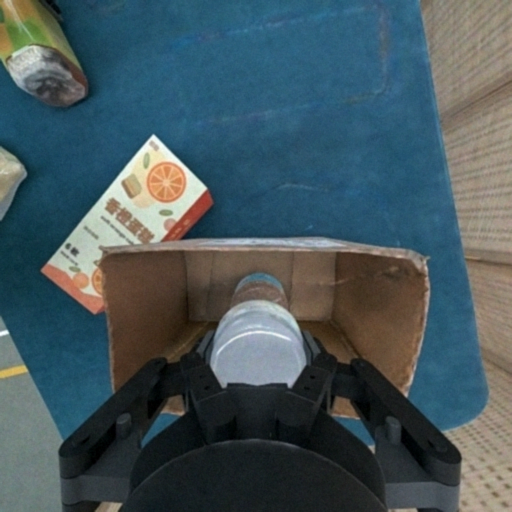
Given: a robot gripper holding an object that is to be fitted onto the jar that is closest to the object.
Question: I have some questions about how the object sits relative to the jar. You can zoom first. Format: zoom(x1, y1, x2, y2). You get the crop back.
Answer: zoom(190, 250, 330, 390)
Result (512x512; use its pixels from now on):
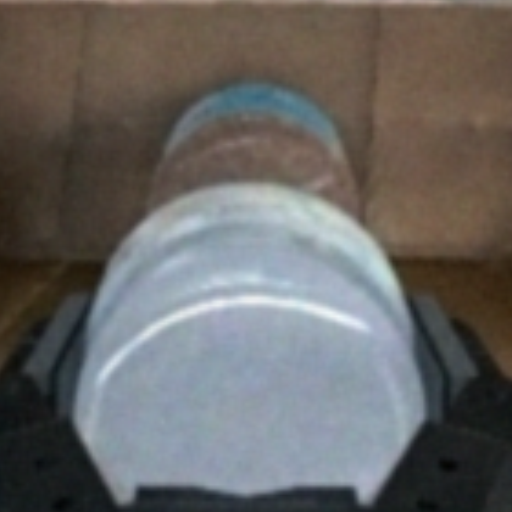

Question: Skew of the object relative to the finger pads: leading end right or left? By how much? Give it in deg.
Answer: Left, 1 degree

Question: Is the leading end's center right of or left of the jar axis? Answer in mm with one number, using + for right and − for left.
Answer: -1
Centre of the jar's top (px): (252, 237)
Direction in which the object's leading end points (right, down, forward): [0.01, -0.16, 0.99]

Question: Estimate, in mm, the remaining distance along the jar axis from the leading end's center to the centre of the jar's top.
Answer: Hard to tell at this size: roughly 37 to 61 mm. A closer look would help.
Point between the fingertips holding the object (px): (250, 334)
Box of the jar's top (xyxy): [153, 141, 353, 330]
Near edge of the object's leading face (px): (251, 181)
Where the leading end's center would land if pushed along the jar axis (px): (251, 229)
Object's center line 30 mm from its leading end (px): (249, 418)
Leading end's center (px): (249, 327)
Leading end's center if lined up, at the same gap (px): (252, 338)
